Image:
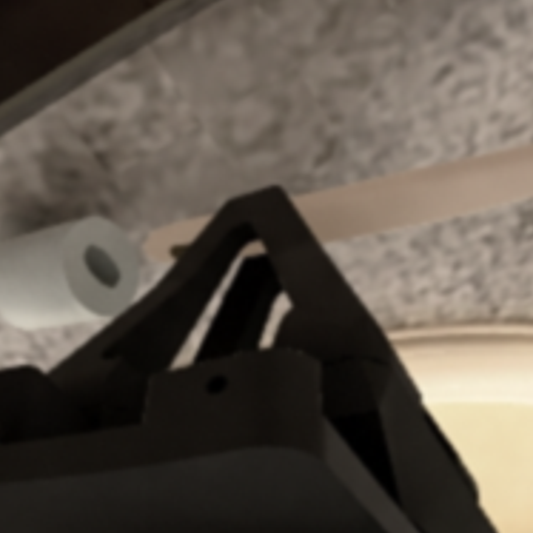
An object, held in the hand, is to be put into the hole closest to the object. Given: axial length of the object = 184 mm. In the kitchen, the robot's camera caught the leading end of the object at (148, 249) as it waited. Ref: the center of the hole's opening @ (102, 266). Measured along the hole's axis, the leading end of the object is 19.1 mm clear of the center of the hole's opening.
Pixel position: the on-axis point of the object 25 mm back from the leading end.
(233, 234)
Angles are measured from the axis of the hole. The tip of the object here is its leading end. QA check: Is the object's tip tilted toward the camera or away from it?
The tip is tilted 10° toward the camera.
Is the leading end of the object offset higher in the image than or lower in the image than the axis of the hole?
higher
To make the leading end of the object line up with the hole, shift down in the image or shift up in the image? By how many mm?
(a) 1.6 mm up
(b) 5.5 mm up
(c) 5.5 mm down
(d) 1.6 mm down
d
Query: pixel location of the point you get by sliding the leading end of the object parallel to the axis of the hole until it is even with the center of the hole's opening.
(99, 261)
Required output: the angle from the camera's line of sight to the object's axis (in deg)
56
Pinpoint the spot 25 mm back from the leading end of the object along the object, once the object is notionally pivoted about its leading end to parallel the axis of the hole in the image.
(222, 230)
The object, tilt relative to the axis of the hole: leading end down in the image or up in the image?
up
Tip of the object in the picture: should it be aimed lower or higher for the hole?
lower
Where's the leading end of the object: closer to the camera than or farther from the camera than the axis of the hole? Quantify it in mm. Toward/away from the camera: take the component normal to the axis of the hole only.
0.4 mm closer
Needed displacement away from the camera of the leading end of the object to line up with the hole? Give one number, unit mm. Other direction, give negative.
0.4
